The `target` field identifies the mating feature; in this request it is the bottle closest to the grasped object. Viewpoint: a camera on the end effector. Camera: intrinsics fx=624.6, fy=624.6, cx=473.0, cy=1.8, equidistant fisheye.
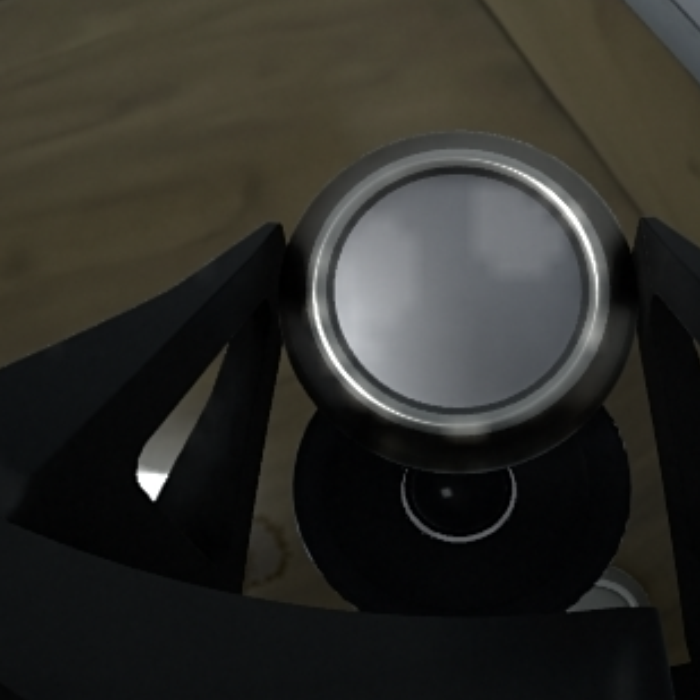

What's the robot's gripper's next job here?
Tilt the grasped object's back end 4° to the right and 6° toward the top of the picture, pivoting on its leading end. Shift the grasped object 1.8 mm to the right and 34.7 mm toward the bottom of the picture. Then guide it straight on.

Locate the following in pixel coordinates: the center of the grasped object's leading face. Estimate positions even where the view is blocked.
(458, 299)

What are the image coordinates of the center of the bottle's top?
(464, 489)

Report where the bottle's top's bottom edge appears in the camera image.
(464, 645)

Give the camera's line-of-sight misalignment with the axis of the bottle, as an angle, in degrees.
4°

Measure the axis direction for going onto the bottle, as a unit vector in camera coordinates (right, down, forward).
[-0.09, 0.70, 0.71]

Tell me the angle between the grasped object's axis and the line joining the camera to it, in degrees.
11°

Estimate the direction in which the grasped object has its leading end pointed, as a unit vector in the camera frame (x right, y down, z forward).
[-0.02, 0.62, 0.78]

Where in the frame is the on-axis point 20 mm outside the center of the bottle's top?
(475, 488)

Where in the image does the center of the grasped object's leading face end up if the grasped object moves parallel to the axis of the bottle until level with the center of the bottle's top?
(456, 309)
